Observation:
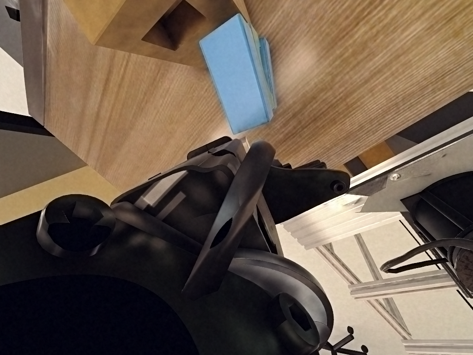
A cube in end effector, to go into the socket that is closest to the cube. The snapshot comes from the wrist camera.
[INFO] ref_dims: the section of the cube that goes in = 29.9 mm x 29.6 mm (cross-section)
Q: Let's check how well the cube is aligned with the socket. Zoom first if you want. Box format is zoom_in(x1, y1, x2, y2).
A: zoom_in(100, 0, 340, 240)
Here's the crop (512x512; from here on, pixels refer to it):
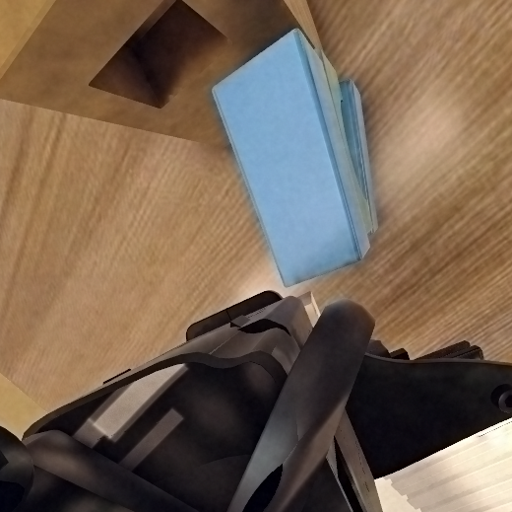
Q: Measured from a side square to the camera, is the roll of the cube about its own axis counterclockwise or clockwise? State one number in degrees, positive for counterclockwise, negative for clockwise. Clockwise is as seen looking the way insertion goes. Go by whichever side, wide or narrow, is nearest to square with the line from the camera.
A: 9
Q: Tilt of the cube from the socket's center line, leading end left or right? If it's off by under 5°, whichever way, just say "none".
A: none
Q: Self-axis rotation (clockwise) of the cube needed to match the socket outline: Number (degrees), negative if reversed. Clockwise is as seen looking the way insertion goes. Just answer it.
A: -17
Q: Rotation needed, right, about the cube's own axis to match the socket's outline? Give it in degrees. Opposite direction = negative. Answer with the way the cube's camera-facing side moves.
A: -17
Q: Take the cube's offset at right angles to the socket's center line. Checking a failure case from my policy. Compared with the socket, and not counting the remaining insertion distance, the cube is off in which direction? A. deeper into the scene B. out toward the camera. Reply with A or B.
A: B
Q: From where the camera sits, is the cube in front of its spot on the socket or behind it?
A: in front
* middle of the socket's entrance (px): (165, 62)
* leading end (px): (275, 312)
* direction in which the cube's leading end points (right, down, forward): [-0.43, -0.84, -0.33]
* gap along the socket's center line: 81 mm
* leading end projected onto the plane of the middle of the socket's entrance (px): (154, 63)
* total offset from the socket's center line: 4 mm
